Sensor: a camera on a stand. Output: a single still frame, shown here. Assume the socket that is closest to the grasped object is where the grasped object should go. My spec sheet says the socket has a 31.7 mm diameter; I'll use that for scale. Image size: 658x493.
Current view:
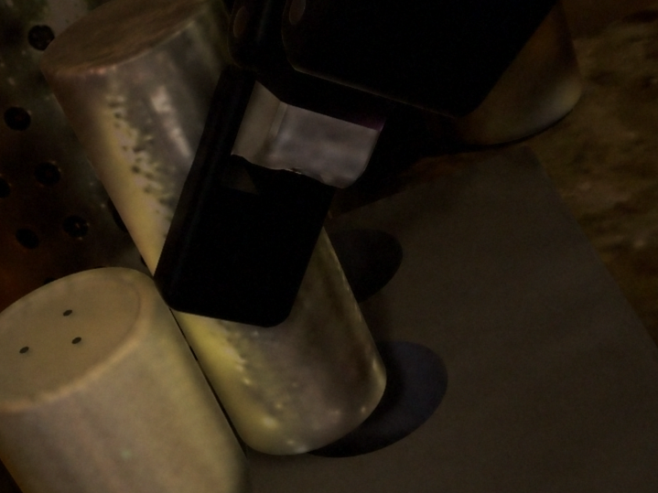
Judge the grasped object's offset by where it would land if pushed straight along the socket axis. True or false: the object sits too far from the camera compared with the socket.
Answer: True
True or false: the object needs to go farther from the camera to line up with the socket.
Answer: False
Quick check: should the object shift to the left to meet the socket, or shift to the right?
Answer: It should shift to the right.
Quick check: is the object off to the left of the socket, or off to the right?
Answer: It's off to the left.
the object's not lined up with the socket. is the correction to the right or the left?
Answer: to the right
